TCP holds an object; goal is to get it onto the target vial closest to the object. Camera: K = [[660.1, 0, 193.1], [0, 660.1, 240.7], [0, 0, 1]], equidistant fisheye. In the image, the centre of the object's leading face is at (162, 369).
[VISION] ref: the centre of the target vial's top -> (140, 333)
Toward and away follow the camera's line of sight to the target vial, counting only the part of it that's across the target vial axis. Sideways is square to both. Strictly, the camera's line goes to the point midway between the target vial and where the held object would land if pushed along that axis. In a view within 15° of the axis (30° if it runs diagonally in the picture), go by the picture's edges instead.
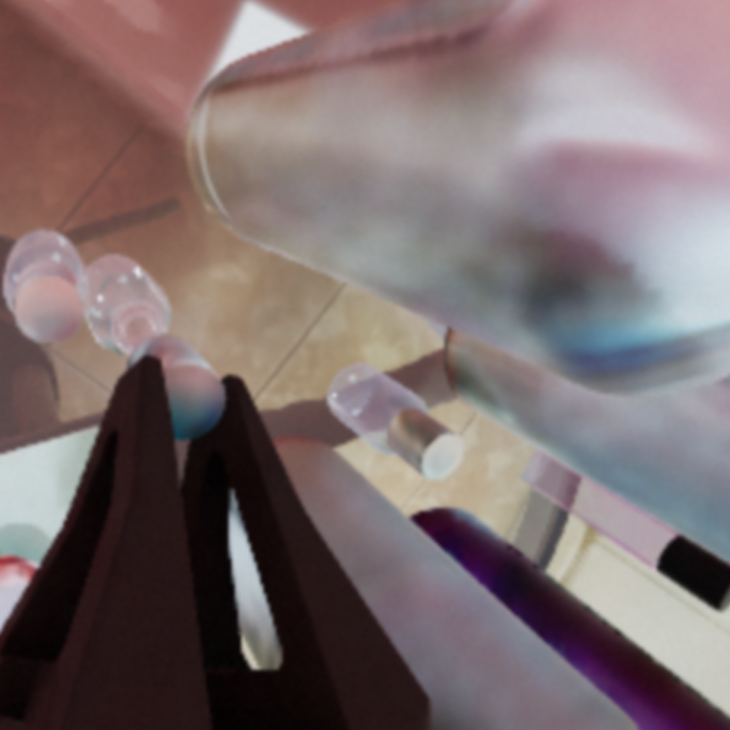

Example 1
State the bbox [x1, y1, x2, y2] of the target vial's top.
[117, 310, 164, 356]
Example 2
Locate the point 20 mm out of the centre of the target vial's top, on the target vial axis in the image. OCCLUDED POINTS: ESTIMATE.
(156, 358)
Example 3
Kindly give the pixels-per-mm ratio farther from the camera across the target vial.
3.7
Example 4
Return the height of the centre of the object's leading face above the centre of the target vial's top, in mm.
19.4 mm
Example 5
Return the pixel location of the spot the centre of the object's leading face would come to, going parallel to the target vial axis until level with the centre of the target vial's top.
(146, 343)
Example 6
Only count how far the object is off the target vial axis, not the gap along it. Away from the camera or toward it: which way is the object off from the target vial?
away
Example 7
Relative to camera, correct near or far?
Near
